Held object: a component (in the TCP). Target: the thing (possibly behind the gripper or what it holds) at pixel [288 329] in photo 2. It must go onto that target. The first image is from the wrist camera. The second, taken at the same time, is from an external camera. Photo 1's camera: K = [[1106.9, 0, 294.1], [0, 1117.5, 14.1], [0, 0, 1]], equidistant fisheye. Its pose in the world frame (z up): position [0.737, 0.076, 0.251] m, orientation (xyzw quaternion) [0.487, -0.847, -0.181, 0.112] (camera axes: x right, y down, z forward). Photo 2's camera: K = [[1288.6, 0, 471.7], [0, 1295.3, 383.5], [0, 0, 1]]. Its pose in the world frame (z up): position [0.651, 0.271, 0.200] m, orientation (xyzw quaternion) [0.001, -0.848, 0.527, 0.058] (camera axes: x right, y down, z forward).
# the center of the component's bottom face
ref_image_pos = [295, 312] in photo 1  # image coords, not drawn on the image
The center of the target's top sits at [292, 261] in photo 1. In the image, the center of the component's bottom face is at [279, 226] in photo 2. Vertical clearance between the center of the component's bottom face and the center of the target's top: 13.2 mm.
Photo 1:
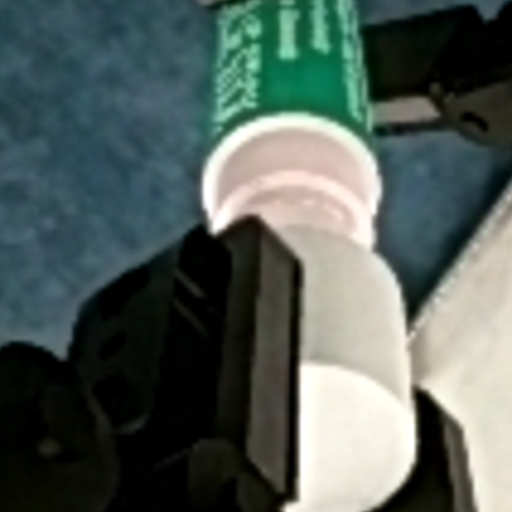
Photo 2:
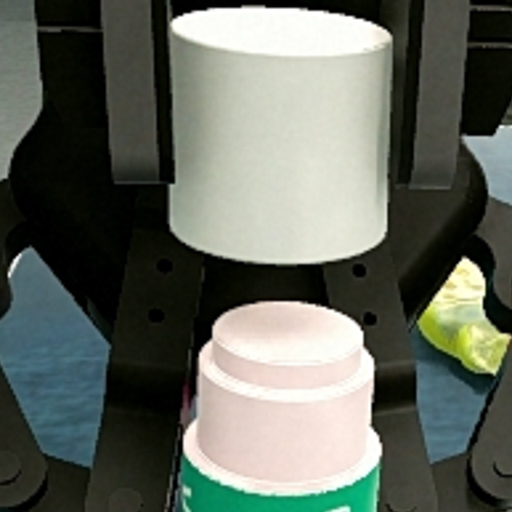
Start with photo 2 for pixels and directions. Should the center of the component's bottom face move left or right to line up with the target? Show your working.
Leading end at [279, 226], target at [288, 329]
Gap along the axis ≈ 13.2 mm
Pushed straight on, it lands at [275, 325]
Its miss has a component of 13.3 px left
Scale that way ≈ 7.95 px/mm
Offset = 13.3 / 7.95 = 1.7 mm
=> right
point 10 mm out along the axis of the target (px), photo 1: [293, 309]
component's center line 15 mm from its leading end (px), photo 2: [281, 105]
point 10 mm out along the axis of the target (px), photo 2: [292, 255]
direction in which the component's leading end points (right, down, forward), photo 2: [-0.08, 0.90, 0.44]
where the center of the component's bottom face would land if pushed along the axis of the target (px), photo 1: [293, 248]
